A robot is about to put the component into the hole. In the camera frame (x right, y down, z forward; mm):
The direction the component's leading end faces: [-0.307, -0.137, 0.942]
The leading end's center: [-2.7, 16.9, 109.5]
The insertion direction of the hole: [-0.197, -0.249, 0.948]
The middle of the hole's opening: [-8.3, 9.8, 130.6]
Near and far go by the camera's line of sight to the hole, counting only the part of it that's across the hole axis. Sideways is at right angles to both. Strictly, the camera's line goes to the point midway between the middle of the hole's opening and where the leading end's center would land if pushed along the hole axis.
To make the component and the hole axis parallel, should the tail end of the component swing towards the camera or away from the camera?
away
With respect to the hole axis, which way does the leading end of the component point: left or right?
left
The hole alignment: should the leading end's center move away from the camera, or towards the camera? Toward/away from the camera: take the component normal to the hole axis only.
towards
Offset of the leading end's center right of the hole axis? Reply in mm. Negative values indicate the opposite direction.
+0.4
